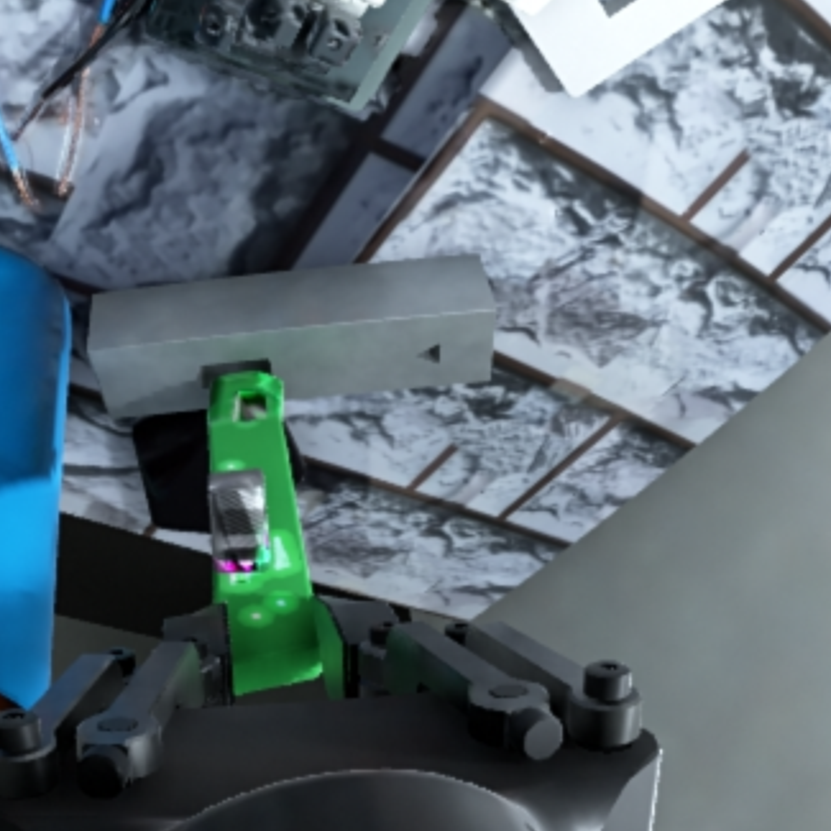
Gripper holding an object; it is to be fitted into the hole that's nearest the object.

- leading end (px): (244, 383)
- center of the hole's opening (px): (234, 373)
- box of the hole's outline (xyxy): [194, 358, 273, 389]
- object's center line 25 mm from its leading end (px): (246, 416)
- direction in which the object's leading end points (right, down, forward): [0.02, -0.53, 0.85]
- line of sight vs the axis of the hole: 47°
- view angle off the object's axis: 26°
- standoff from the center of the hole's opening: 3 mm
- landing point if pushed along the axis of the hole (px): (244, 378)

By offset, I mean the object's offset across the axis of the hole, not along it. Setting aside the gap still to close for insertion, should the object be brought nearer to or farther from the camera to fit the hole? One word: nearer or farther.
nearer

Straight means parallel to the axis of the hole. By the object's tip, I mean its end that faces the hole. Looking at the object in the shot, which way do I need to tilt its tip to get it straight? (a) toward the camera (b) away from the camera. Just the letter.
a

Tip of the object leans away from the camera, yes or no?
Yes
